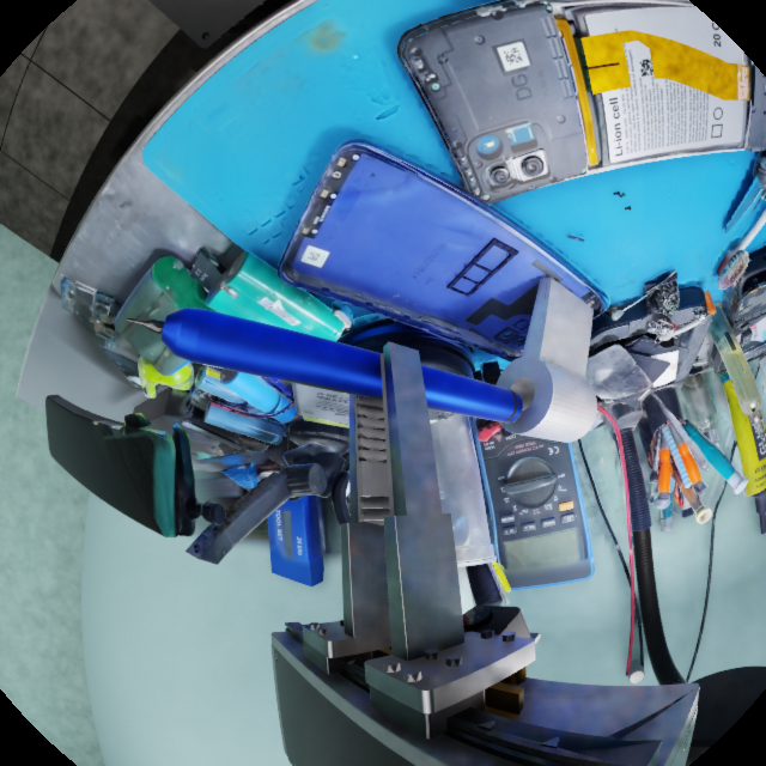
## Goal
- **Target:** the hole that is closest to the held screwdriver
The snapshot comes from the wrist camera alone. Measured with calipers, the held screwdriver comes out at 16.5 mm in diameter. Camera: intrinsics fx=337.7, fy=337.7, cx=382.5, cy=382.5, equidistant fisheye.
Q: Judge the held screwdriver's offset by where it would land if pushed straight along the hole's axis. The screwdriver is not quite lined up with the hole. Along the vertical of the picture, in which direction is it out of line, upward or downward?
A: Downward
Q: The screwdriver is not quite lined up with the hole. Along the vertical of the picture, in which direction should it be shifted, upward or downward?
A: Upward
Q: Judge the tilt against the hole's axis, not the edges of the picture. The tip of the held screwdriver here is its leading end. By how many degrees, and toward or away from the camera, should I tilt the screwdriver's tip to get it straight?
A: 4 degrees, toward the camera.
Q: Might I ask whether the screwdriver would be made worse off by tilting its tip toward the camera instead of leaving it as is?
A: No
